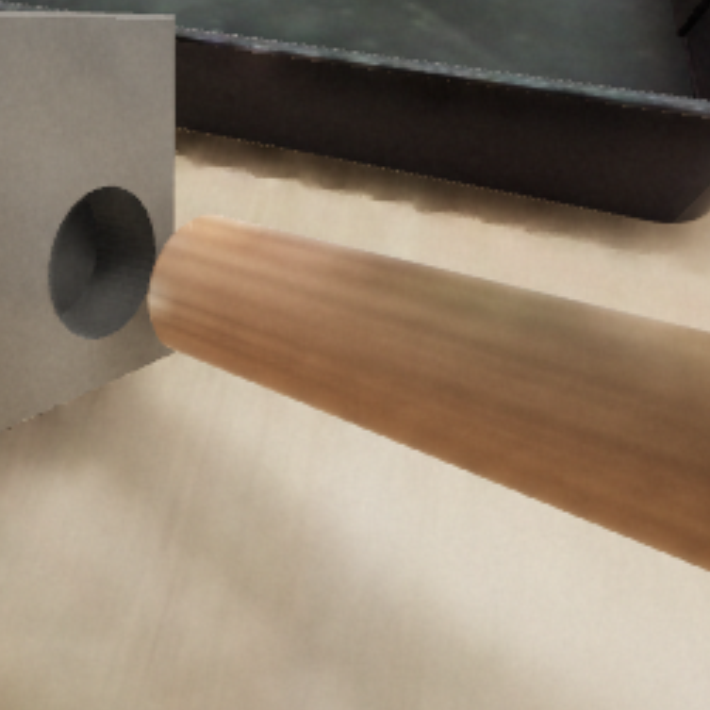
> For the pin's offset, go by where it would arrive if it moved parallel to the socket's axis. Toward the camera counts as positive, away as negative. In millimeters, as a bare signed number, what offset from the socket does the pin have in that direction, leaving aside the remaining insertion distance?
-8.7
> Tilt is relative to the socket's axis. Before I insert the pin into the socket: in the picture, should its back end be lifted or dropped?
Lifted
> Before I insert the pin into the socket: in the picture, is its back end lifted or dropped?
Dropped
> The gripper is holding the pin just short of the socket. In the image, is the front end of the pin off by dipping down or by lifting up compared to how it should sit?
up
